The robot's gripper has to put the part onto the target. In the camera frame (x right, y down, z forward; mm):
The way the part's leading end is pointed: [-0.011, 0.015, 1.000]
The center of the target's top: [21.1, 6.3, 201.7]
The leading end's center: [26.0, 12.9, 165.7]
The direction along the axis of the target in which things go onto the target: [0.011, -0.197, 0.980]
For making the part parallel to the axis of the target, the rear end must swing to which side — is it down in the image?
Yes

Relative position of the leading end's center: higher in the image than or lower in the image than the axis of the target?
Higher

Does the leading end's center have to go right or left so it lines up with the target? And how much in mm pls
Left, 5.2 mm

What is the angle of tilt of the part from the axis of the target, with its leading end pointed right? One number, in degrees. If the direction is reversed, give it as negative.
-1.2
